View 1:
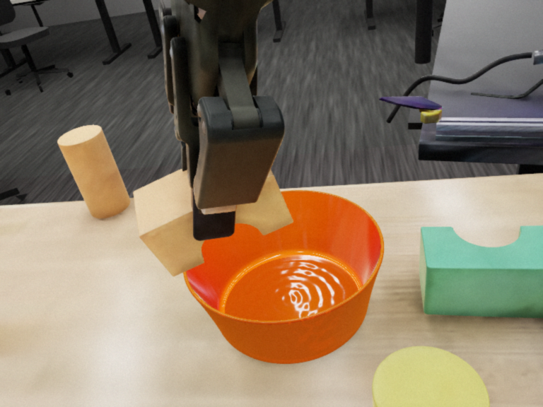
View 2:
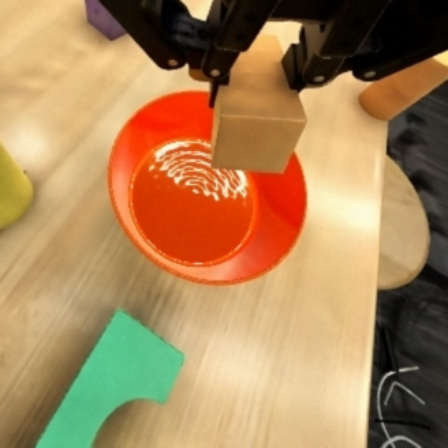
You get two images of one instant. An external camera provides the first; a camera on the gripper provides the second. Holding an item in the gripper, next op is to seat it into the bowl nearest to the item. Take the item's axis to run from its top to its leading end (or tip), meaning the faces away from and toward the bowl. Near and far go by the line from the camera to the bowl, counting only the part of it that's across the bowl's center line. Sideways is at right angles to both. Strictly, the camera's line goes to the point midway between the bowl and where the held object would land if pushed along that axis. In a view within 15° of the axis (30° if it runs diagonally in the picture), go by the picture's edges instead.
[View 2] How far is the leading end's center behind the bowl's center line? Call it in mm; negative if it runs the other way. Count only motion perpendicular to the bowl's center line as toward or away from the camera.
31.7
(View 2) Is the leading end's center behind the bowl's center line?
Yes
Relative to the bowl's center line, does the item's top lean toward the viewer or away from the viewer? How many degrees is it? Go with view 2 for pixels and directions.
Away, 6°
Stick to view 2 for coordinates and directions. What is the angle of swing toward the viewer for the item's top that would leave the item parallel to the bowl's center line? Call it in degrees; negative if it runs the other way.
6
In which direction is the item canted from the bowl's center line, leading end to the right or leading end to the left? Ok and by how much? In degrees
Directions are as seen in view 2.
Right, 13°
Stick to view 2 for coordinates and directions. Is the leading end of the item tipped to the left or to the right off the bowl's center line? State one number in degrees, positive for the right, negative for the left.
13
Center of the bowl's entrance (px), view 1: [281, 245]
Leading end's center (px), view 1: [226, 227]
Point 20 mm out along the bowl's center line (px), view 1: [276, 218]
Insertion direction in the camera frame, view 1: [0.15, 0.82, 0.56]
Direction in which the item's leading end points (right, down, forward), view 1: [0.29, 0.66, 0.70]
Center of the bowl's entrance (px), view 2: [212, 169]
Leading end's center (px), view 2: [240, 121]
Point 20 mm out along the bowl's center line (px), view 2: [221, 154]
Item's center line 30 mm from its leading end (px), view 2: [250, 82]
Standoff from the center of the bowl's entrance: 13.5 mm
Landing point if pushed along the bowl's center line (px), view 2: [233, 132]
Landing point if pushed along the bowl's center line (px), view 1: [230, 245]
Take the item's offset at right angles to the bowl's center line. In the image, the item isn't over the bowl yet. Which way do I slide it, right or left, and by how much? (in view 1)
Right, 29.8 mm
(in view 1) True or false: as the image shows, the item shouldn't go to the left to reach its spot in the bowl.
True
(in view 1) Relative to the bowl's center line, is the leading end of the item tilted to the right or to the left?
Right
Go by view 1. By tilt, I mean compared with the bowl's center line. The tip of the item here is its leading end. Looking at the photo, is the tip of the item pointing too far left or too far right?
It's pointing too far right.
